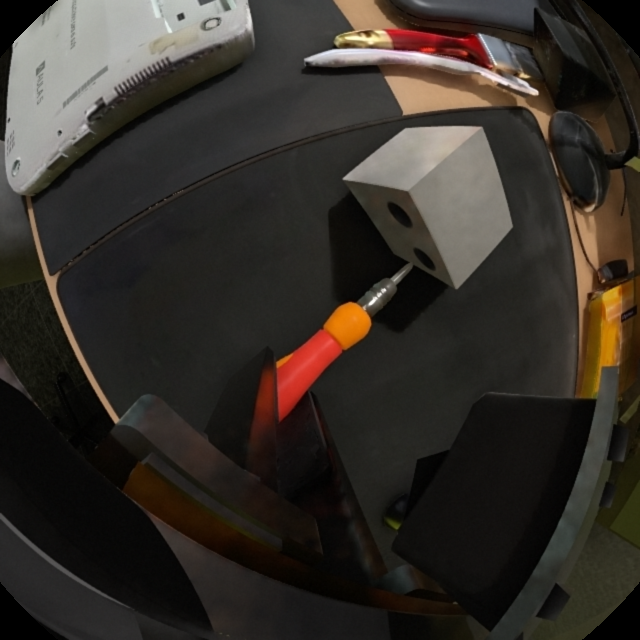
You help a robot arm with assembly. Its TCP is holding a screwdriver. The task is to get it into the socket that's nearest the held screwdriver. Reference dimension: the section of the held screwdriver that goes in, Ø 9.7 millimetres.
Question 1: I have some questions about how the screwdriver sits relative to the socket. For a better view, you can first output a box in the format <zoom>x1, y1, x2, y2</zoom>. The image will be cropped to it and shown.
<zoom>340, 200, 460, 320</zoom>
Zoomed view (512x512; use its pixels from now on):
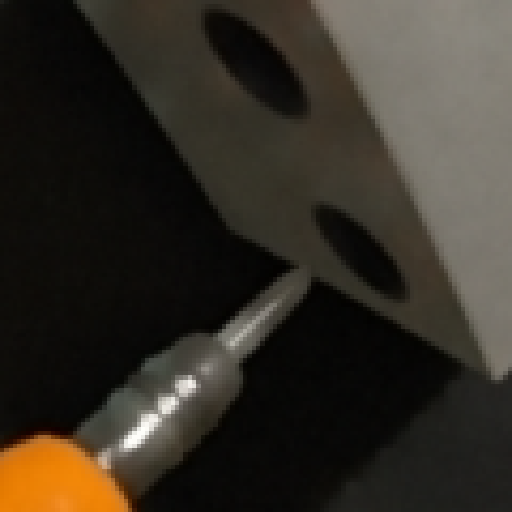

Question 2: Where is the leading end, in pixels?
(313, 266)

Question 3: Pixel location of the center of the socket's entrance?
(360, 253)

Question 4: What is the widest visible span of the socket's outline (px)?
123 px

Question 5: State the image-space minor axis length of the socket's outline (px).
38 px

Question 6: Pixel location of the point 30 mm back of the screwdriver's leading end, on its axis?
(127, 446)

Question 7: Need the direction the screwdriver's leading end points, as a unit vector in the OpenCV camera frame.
[0.73, -0.67, 0.13]

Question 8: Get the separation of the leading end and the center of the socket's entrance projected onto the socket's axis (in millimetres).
5.8 mm

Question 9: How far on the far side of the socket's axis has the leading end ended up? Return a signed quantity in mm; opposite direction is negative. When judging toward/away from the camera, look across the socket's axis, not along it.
-2.1

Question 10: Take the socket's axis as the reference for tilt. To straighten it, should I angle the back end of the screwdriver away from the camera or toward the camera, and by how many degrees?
Away from the camera, 12.4 degrees

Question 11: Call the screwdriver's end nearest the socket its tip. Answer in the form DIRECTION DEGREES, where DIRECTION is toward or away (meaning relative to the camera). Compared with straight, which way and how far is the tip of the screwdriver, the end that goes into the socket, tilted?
away 12.4

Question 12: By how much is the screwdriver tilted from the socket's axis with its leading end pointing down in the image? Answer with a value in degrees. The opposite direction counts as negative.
0.0
